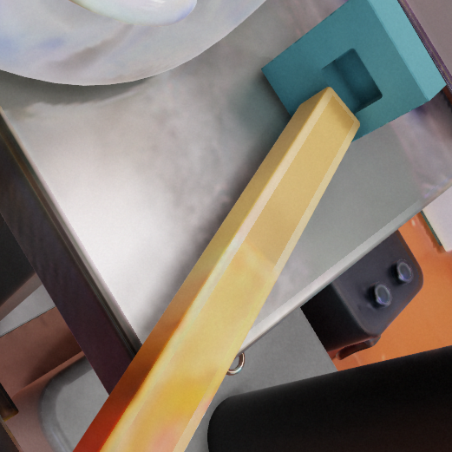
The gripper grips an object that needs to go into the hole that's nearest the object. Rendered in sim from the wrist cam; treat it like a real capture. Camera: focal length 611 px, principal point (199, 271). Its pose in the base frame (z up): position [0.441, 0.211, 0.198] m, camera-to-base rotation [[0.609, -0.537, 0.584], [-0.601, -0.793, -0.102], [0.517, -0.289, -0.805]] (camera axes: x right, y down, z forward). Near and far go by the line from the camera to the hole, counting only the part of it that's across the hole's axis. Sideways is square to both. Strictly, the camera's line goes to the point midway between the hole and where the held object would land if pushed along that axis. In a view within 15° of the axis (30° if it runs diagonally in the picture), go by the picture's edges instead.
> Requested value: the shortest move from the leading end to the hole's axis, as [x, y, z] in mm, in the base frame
[0.0, 5.8, 16.4]
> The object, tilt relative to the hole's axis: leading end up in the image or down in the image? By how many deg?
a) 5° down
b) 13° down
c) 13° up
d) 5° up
c
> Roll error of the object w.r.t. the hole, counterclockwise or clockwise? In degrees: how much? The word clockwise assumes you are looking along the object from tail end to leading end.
0°
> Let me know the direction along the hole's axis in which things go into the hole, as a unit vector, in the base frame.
[1.00, 0.00, 0.00]
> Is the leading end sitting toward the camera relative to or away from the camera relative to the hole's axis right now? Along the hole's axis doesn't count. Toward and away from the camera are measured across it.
Away
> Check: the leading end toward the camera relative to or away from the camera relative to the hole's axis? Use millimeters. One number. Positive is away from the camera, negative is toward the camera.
16.6
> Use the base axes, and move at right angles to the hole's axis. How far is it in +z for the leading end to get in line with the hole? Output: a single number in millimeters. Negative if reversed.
16.4
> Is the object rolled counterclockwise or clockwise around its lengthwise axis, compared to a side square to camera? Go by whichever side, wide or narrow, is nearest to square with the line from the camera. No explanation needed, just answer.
Clockwise
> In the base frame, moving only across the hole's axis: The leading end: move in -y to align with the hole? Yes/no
No
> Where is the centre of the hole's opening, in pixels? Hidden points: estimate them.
(350, 83)
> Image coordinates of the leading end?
(330, 113)
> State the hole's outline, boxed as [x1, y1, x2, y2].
[319, 46, 383, 117]
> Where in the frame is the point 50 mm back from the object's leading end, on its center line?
(293, 175)
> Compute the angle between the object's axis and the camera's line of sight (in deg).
38°
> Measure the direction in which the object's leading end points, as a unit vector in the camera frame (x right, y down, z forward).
[0.45, -0.70, 0.55]
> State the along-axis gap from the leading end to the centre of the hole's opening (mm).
3.2 mm
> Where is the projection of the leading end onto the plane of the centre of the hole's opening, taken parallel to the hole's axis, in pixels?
(333, 110)
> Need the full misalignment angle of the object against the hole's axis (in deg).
13°
